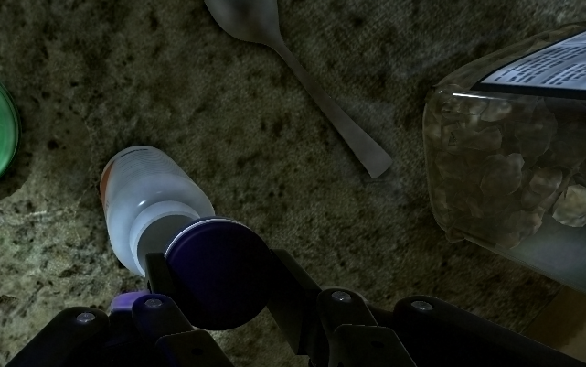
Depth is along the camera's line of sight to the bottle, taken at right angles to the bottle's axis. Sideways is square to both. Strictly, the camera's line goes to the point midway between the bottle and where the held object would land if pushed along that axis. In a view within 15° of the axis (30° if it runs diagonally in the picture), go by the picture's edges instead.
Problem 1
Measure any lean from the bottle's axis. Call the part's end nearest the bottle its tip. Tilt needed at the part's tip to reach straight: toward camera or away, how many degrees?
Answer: Toward, 11.1°

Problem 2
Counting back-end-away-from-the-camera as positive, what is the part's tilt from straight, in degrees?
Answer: -11.1 degrees

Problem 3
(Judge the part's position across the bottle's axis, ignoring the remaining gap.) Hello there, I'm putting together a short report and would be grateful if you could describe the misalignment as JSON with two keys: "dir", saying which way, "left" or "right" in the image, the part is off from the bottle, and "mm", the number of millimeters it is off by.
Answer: {"dir": "right", "mm": 10}

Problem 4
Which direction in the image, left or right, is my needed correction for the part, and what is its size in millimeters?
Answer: Left, 10 mm

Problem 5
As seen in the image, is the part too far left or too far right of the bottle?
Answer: Too far right
